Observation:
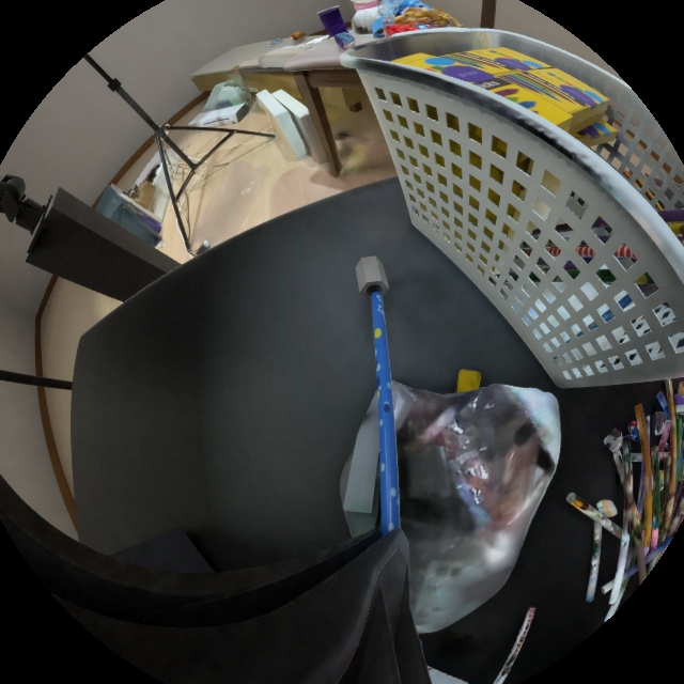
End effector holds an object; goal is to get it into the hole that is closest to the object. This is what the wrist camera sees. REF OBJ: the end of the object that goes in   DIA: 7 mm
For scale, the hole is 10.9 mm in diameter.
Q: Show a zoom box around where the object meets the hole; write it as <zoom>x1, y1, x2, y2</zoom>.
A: <zoom>320, 260, 430, 370</zoom>
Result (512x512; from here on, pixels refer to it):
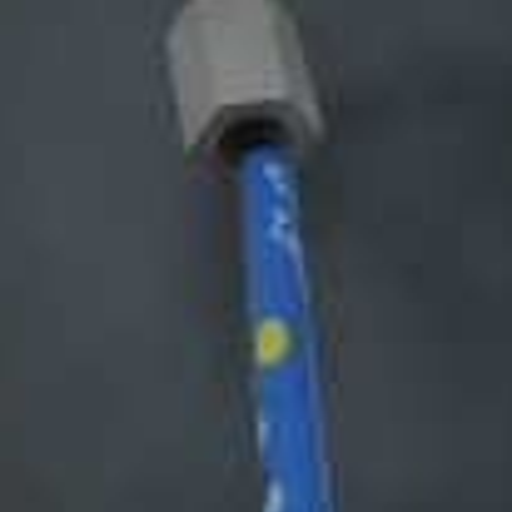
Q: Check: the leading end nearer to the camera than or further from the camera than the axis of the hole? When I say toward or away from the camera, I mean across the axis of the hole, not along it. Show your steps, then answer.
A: Leading end at [265, 168], hole at [255, 144]
Gap along the axis ≈ 2.7 mm
Pushed straight in, it lands at [262, 154]
Its miss has a component of 11.8 px further from the camera
Scale that way ≈ 4.93 px/mm
Offset = 11.8 / 4.93 = 2.4 mm
So: Further
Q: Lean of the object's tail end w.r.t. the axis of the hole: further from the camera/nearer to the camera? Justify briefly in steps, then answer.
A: Leading end at [265, 168]
50 mm back along its center line: [291, 454]
If it were straight, that would be at [326, 487]
The difference has a component of 32.9 px nearer to the camera
At about 4.21 px/mm, that's 32.9 / 4.21 = 7.8 mm
Its tail end leans asin(7.8 / 50) = 9° that way, so its leading end points further from the camera
So: Nearer
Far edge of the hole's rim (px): [260, 170]
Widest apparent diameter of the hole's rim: 78 px
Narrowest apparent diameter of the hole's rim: 53 px
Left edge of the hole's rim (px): [216, 151]
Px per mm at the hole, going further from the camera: 5.0
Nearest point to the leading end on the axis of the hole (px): [258, 157]
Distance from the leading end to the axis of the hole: 2.5 mm
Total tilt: 10°
